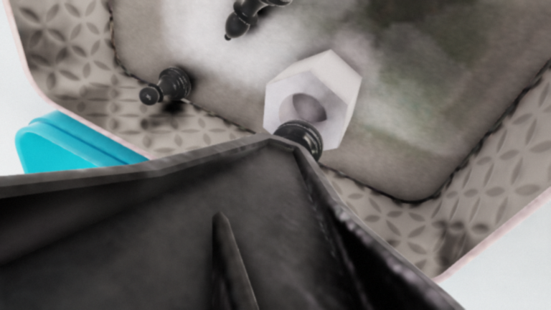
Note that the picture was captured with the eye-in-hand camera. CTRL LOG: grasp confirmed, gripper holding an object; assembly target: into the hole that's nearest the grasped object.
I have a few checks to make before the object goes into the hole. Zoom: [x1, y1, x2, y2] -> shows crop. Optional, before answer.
[270, 70, 380, 180]
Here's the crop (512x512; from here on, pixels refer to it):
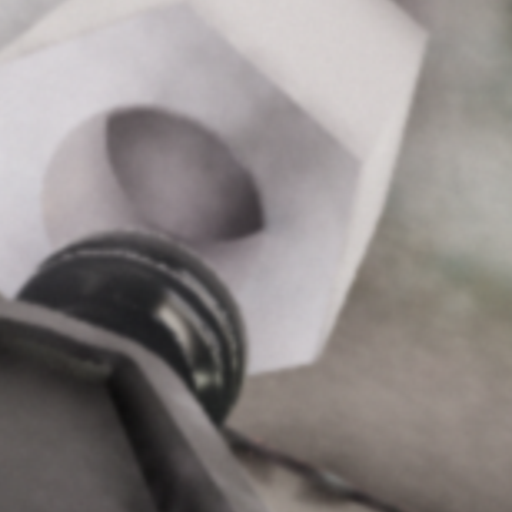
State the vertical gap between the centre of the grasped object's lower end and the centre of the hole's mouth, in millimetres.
11.1
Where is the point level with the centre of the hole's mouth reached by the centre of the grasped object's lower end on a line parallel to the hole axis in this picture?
x=182, y=264
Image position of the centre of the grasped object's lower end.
x=135, y=335
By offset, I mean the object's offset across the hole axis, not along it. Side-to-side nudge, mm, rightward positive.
-2.7 mm
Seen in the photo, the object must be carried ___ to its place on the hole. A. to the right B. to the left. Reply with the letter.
B
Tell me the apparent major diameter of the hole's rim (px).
234
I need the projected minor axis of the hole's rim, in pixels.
206
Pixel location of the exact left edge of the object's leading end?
x=25, y=313
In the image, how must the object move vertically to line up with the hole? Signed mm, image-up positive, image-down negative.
+3.3 mm
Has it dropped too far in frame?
Yes
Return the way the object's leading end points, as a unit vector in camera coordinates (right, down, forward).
[0.38, -0.50, 0.78]
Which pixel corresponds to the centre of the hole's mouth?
x=149, y=217
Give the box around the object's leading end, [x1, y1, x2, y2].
[25, 225, 252, 437]
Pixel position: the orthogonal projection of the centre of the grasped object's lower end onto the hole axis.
x=98, y=284
